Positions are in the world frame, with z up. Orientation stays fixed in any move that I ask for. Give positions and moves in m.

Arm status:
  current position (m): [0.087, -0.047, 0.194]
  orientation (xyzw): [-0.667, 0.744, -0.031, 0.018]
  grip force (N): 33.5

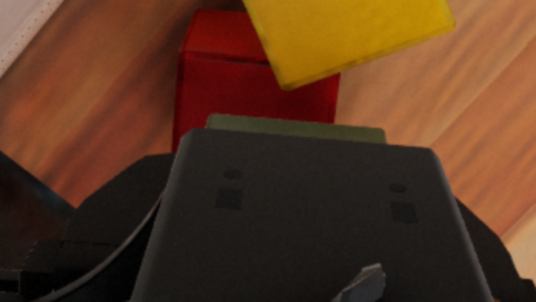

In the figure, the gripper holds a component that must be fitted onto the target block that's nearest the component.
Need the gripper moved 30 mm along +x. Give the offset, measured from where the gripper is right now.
[0.030, 0.000, 0.000]
